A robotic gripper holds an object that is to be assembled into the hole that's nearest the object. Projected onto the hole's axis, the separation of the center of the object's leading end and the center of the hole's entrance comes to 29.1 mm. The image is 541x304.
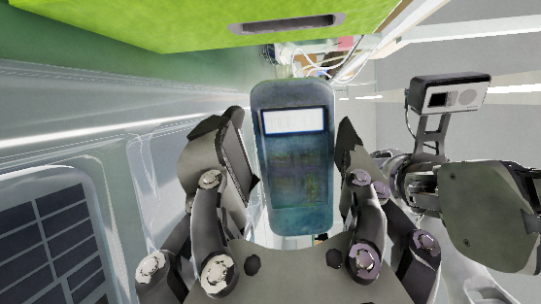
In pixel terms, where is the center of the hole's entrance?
(286, 25)
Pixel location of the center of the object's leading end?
(290, 78)
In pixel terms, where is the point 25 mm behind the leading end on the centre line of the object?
(293, 117)
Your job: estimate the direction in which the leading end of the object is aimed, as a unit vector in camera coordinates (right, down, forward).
[-0.06, -0.93, -0.37]
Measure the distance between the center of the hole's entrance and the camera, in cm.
12.3 cm
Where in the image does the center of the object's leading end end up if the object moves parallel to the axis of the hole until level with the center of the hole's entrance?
(286, 27)
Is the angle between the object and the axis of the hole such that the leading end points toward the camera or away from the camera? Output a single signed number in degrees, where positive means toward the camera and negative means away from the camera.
14
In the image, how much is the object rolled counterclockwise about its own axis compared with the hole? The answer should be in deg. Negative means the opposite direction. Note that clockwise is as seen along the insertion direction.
-4
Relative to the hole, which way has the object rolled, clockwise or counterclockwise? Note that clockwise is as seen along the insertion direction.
Clockwise
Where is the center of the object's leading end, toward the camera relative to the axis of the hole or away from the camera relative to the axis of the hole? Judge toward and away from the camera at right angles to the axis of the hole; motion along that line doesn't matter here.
Away
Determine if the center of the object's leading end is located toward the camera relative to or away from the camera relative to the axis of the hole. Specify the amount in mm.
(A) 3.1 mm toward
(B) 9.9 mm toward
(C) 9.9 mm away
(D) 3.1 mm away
D
